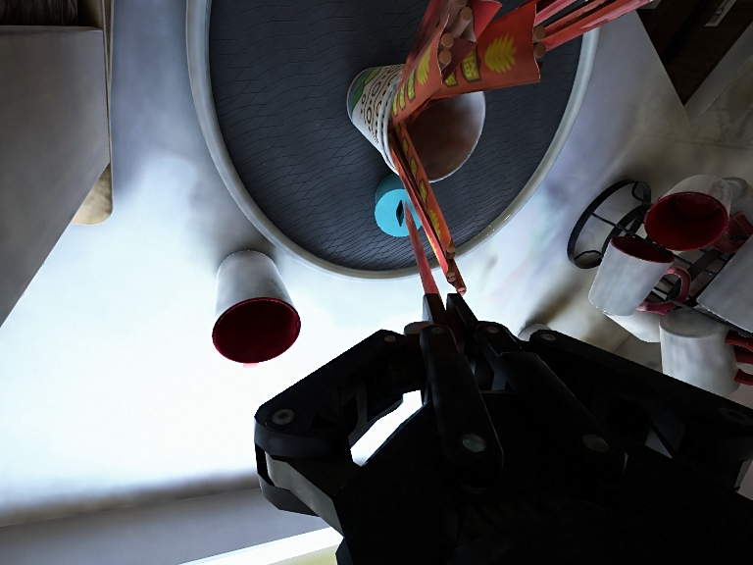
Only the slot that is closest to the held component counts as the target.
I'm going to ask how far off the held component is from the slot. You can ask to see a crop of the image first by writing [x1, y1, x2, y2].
[350, 190, 450, 290]
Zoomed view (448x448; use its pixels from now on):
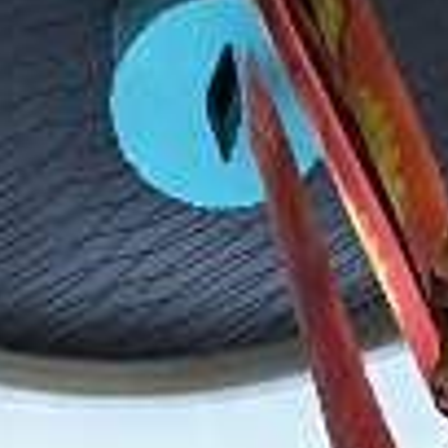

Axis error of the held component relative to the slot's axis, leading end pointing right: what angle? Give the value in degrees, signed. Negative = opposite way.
-3

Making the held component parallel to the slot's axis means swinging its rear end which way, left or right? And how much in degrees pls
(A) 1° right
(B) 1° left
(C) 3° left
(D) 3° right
C

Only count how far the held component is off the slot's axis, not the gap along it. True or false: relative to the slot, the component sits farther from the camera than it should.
False

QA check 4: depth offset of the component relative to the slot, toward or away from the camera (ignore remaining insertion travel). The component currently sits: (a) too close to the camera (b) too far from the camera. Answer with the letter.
a

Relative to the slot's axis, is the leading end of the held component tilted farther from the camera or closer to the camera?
Farther

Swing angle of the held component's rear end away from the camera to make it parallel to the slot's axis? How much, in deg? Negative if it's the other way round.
3
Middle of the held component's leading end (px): (247, 95)
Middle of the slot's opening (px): (224, 104)
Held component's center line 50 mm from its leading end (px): (269, 166)
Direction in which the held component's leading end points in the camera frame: [-0.01, -0.48, 0.88]
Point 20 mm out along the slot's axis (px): (227, 135)

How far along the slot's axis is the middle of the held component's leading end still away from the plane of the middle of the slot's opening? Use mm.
Unclear at this size: probably 0 to 34 mm. A closer look would settle it.
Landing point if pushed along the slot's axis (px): (246, 88)
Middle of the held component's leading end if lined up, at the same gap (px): (224, 111)
